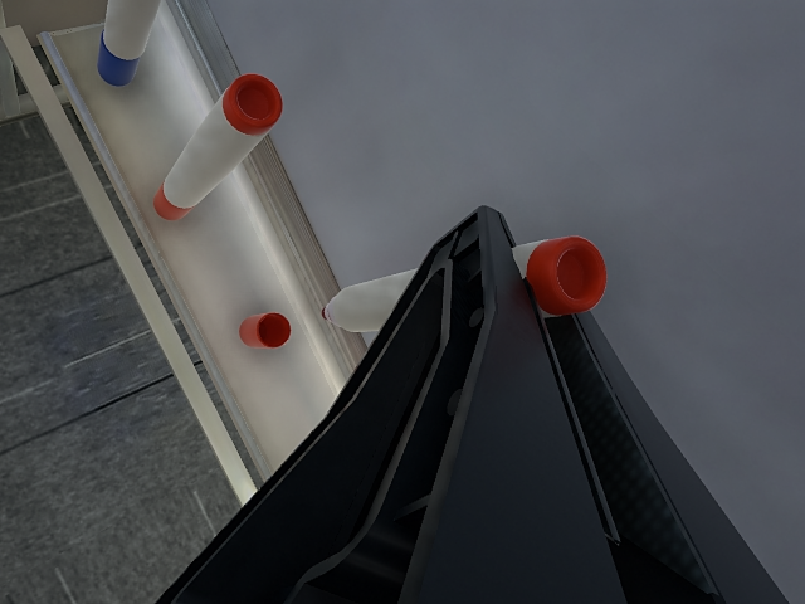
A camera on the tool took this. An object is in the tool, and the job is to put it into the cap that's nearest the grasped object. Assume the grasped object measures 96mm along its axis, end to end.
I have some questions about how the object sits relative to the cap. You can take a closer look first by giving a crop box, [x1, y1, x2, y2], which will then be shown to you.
[230, 220, 400, 390]
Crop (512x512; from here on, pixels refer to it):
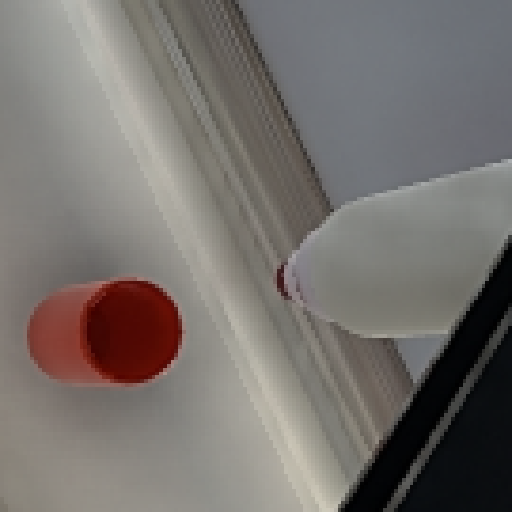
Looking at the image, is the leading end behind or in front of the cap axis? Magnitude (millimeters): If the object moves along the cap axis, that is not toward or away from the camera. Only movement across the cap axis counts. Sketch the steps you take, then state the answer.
Leading end at [284, 281], cap at [131, 331]
Gap along the axis ≈ 30.3 mm
Pushed straight in, it lands at [179, 293]
Its miss has a component of 50.4 px away from the viewer
Scale that way ≈ 9.82 px/mm
Offset = 50.4 / 9.82 = 5.1 mm
So: 5.1 mm behind
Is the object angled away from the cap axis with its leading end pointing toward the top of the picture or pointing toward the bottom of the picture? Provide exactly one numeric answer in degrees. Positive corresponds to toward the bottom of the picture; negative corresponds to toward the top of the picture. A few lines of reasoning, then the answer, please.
Leading end at [284, 281]
30 mm back along its center line: [425, 259]
If it were straight, that would be at [426, 266]
The difference has a component of 7.1 px toward the top of the picture
At about 13.77 px/mm, that's 7.1 / 13.77 = 0.5 mm
Its rear end leans asin(0.5 / 30) = 1° that way, so its leading end points toward the bottom of the picture
So: 1
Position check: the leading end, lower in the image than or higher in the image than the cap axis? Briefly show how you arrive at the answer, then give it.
Leading end at [284, 281], cap at [131, 331]
Gap along the axis ≈ 30.3 mm
Pushed straight in, it lands at [179, 293]
Its miss has a component of 34.4 px toward the top of the picture
Scale that way ≈ 10.06 px/mm
Offset = 34.4 / 10.06 = 3.4 mm
So: higher
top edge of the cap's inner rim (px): [128, 286]
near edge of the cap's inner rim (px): [86, 335]
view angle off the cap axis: 16°
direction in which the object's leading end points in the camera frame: [-0.45, 0.07, 0.89]
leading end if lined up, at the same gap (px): [230, 326]
